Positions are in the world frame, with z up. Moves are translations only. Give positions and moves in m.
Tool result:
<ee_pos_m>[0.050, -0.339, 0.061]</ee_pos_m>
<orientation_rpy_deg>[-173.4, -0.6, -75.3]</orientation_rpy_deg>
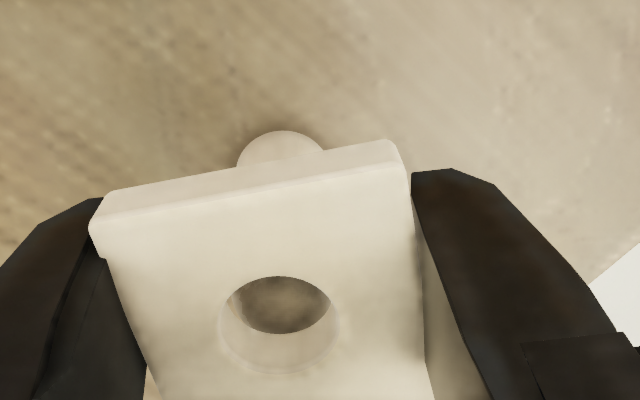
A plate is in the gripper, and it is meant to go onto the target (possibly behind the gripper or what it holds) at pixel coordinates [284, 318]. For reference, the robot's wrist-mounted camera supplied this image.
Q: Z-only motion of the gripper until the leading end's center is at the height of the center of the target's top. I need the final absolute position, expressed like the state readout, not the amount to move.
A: [0.050, -0.339, 0.057]
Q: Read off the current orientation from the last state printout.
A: [-173.4, -0.6, -75.3]
